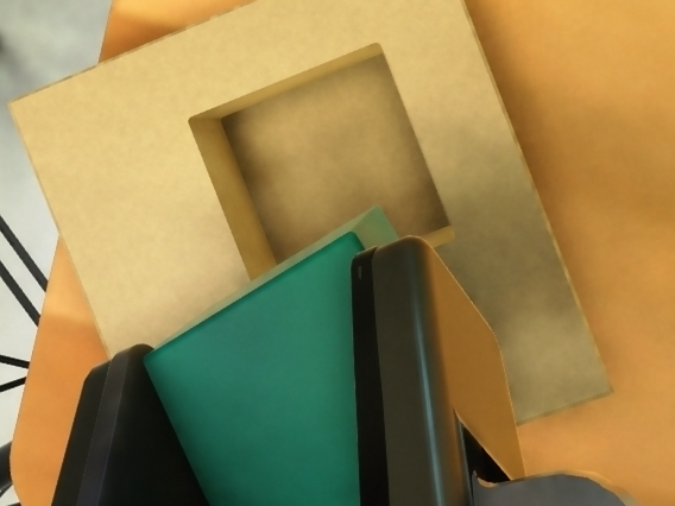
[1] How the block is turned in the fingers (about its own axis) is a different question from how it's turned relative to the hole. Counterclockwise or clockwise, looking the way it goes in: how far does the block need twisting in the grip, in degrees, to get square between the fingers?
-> clockwise, 7 degrees

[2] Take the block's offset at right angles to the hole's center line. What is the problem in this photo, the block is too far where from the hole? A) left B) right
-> B

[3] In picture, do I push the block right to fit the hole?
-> No

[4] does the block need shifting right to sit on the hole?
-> no

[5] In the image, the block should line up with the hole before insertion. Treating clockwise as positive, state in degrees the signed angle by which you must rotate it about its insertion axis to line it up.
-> +11°

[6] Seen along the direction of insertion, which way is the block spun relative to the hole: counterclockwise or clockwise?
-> It's spun counterclockwise.

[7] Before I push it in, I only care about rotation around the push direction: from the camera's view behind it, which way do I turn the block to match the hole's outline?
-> Clockwise

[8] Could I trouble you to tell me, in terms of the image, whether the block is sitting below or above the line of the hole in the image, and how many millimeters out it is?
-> Below, 22.9 mm

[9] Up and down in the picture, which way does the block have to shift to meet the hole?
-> Up

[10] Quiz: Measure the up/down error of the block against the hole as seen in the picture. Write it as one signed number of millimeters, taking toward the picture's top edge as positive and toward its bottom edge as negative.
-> -22.9 mm
